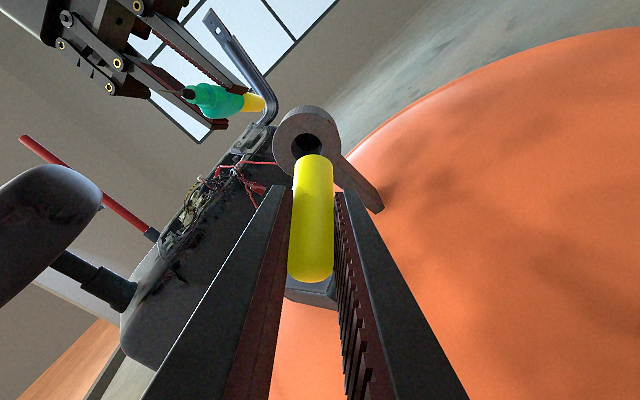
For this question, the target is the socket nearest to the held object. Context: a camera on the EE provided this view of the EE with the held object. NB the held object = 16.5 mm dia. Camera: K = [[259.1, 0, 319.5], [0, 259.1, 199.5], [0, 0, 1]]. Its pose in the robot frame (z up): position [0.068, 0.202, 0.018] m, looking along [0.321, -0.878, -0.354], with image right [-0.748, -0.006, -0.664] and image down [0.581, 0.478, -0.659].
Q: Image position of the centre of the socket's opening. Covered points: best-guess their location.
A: (306, 148)

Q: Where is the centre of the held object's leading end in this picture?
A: (313, 168)

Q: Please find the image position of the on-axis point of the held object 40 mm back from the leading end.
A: (310, 251)

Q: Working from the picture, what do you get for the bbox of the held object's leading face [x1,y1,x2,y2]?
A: [294, 153, 332, 181]

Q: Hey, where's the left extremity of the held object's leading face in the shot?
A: (294, 166)

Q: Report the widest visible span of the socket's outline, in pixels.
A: 32 px

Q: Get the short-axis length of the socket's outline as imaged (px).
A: 30 px

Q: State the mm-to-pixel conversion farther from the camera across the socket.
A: 1.7

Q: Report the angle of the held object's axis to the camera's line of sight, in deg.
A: 44°

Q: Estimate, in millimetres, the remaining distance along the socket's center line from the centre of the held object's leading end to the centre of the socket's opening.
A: 42 mm

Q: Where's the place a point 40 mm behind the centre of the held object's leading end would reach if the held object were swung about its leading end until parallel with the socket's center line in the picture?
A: (311, 216)

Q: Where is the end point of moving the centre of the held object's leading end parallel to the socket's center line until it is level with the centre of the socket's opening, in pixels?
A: (314, 142)

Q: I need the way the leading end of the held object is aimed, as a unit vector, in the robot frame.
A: [-0.26, -0.92, 0.29]

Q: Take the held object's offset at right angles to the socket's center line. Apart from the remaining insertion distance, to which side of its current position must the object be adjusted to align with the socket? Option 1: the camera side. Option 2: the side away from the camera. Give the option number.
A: 2

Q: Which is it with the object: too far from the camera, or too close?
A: Too close to the camera, 4 mm.

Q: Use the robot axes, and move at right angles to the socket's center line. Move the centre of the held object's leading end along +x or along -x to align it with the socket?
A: +x

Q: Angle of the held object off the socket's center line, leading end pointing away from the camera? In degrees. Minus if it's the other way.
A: -23

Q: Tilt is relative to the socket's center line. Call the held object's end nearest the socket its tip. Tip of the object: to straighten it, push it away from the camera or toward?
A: Away

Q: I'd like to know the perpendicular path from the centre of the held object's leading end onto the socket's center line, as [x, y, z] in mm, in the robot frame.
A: [6.2, 0.1, 0.2]
